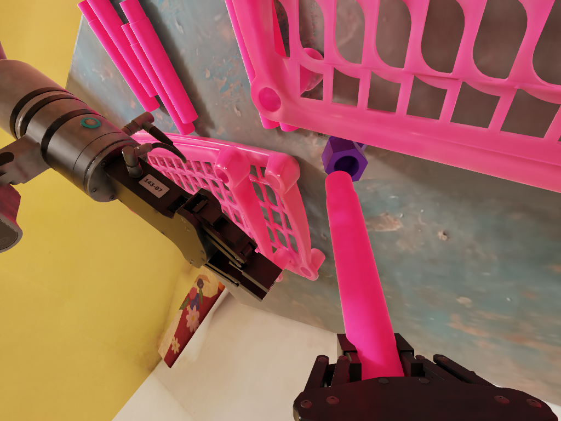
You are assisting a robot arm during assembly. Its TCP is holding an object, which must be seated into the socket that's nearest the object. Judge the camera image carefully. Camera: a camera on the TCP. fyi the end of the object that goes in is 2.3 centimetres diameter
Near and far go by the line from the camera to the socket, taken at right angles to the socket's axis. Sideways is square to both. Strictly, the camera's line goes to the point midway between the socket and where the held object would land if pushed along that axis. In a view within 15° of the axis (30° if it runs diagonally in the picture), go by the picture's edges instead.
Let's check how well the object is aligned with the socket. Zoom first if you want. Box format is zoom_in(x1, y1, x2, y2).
zoom_in(250, 120, 410, 280)
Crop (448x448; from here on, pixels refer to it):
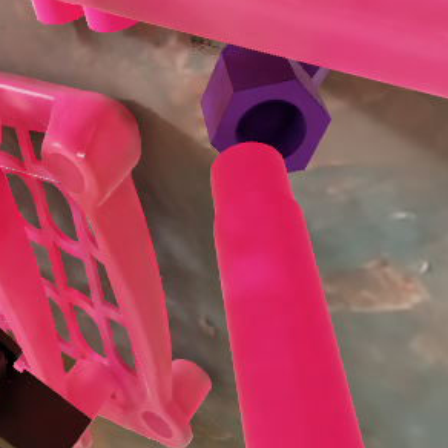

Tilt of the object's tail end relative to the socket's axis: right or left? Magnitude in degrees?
left, 4°

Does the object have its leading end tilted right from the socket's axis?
yes

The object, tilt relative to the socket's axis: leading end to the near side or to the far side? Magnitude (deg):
near side, 8°

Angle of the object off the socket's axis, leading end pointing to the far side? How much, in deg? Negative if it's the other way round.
-8

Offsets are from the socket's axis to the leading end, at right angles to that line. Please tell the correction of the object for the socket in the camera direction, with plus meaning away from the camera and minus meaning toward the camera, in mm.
+10 mm

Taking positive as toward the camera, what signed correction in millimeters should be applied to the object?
-10 mm

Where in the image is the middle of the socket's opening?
(270, 132)

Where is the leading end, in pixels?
(246, 170)

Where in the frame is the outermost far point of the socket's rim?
(280, 160)

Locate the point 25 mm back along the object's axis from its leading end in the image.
(258, 225)

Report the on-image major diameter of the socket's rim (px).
73 px

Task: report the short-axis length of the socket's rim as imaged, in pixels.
61 px

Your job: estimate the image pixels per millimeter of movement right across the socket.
3.0

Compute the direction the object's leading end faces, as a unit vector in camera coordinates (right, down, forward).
[0.00, -0.70, 0.71]

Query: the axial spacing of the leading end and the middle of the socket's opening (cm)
3.3 cm

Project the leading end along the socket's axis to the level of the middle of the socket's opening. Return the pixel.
(231, 120)

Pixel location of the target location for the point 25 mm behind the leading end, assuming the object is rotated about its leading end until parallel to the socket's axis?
(260, 214)

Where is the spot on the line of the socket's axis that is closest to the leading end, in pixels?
(289, 182)
